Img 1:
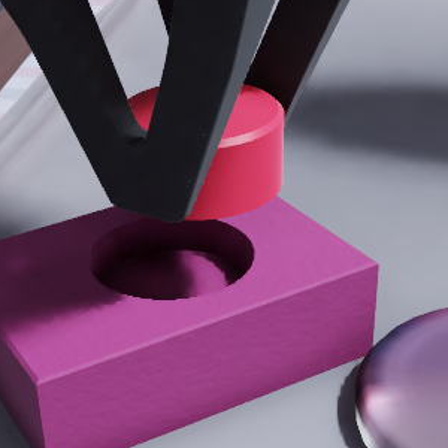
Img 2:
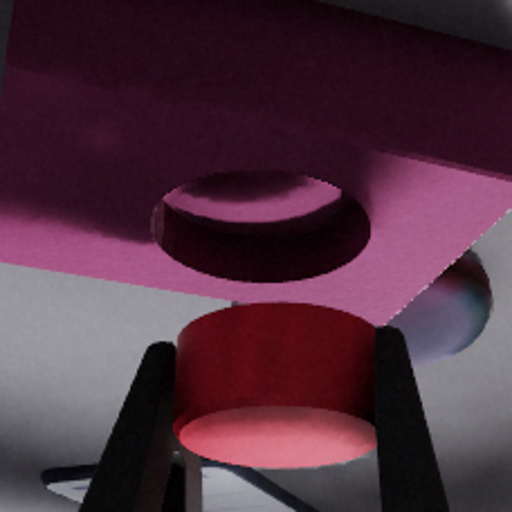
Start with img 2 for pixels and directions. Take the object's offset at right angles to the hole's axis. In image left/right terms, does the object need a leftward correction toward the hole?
Yes
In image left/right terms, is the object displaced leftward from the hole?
No
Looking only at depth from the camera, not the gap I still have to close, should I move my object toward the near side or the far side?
Toward the near side.
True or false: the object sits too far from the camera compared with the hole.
True
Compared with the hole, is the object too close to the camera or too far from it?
Too far
